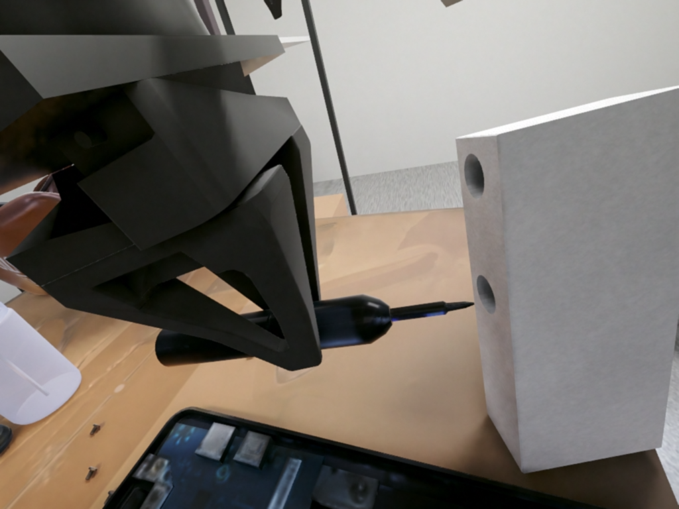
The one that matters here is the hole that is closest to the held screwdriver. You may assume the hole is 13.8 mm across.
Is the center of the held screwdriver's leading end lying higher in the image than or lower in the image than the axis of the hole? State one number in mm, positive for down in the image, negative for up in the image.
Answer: 2
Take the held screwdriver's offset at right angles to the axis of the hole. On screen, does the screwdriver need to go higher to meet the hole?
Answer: Yes
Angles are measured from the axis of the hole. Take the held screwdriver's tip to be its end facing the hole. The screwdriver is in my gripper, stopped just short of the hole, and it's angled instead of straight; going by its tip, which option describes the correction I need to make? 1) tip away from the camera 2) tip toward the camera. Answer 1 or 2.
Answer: 1
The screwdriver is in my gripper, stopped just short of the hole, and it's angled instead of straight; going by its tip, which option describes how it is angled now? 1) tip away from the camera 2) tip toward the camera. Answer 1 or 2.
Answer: 2
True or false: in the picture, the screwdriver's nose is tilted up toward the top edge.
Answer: False
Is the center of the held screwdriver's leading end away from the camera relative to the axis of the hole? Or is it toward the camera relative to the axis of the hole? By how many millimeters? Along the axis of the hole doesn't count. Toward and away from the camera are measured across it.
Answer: away, 1 mm
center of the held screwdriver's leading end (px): (474, 303)
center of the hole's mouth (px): (485, 294)
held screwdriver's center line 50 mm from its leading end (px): (337, 322)
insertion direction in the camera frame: [0.97, -0.23, -0.06]
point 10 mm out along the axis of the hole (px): (456, 300)
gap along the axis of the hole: 4 mm
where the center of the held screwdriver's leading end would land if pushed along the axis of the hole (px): (486, 300)
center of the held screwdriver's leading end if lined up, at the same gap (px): (473, 297)
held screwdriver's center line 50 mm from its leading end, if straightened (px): (334, 334)
